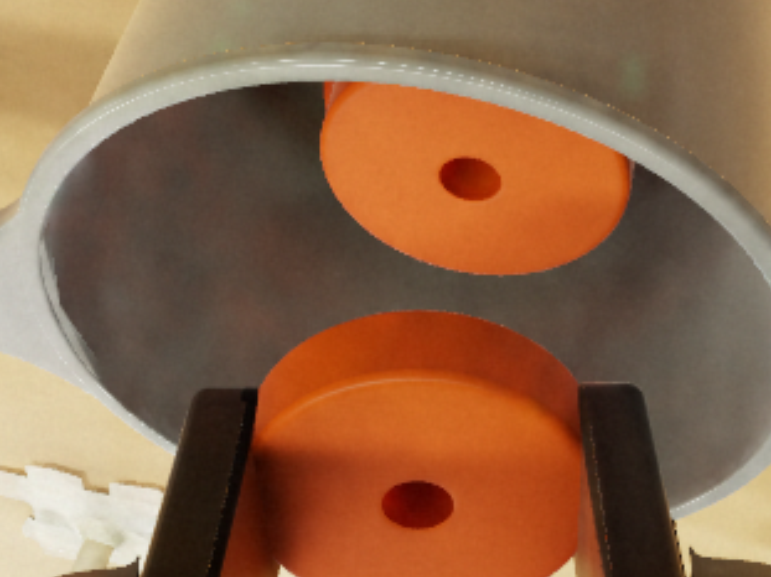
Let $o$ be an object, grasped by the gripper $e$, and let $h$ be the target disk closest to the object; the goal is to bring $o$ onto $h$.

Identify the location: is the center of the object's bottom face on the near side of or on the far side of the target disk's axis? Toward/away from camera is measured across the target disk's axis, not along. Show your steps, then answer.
Leading end at [422, 438], target disk at [473, 179]
Gap along the axis ≈ 34.5 mm
Pushed straight on, it lands at [470, 193]
Its miss has a component of 14.3 px to the far side
Scale that way ≈ 5.67 px/mm
Offset = 14.3 / 5.67 = 2.5 mm
Answer: far side
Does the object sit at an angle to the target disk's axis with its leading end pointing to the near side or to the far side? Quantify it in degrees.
far side, 14 degrees
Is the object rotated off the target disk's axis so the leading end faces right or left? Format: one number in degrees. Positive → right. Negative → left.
-7
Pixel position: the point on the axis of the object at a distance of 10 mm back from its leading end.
[421, 507]
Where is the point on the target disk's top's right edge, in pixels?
[627, 211]
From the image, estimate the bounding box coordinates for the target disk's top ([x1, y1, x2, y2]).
[318, 59, 630, 278]
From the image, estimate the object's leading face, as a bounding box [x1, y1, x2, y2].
[249, 306, 593, 548]
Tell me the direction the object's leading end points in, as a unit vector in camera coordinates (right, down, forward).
[-0.02, -0.75, 0.66]
